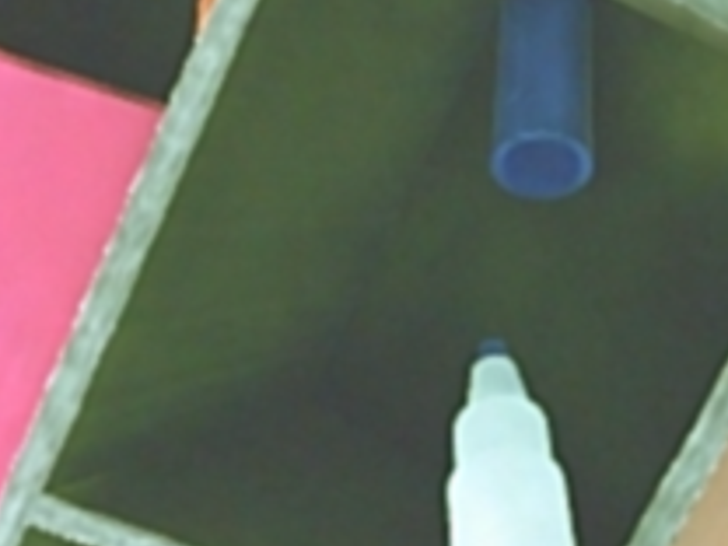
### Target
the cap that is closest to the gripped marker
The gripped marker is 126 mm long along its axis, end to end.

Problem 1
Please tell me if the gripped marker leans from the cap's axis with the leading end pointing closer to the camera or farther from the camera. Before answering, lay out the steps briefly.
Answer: If it were straight, the gripped marker would be seen about 55° from end-on
It's seen about 38° from end-on
Its back end leans 55 - 38 = 17° closer to the camera, so its leading end points farther from the camera
=> Farther

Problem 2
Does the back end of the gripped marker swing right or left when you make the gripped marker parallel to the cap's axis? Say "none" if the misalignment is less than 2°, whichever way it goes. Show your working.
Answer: Leading end at [491, 347]
30 mm back along its center line: [506, 492]
If it were straight, that would be at [482, 536]
The difference has a component of 22.7 px right
At about 7.86 px/mm, that's 22.7 / 7.86 = 2.9 mm
Its back end leans asin(2.9 / 30) = 6° that way, so its leading end points left
=> Left

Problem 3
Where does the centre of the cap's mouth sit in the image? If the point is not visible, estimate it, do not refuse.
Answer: [541, 167]

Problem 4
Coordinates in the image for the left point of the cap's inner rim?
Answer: [500, 165]

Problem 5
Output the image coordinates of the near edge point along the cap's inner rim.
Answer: [542, 139]

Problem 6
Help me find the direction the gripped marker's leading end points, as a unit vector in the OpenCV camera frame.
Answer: [-0.01, -0.64, 0.77]

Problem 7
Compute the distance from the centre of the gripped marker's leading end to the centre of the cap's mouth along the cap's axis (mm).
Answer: 32.9 mm

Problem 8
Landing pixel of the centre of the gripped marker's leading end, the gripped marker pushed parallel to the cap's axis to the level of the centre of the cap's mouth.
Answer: [500, 167]

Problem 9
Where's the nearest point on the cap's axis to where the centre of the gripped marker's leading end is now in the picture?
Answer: [535, 347]

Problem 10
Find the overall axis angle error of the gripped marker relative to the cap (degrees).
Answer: 18°

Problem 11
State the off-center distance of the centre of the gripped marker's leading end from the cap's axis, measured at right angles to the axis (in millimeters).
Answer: 6.0 mm
